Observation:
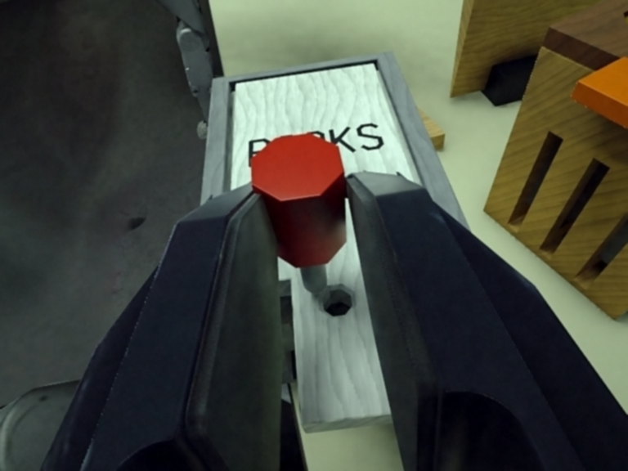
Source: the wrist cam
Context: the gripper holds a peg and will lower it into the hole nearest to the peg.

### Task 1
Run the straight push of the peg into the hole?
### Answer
No. Shift the peg 4.5 mm right and 3.8 mm towards the camera. Then slide it straight in.
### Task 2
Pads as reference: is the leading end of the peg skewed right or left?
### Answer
Left
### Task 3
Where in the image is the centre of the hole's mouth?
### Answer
(336, 300)
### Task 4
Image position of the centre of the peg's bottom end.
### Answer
(316, 289)
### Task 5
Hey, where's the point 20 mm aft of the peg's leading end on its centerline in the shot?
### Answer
(309, 244)
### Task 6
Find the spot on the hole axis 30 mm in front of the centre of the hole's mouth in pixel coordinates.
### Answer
(327, 224)
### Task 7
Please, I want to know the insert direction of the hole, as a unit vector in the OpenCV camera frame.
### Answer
[0.10, 0.60, 0.79]
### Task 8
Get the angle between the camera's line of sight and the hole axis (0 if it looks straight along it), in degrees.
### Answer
28.0
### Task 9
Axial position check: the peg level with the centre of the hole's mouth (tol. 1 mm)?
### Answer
Yes
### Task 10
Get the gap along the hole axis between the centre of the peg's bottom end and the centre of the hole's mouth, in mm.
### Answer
0.3
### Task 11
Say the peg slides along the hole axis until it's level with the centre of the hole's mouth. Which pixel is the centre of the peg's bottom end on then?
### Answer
(316, 290)
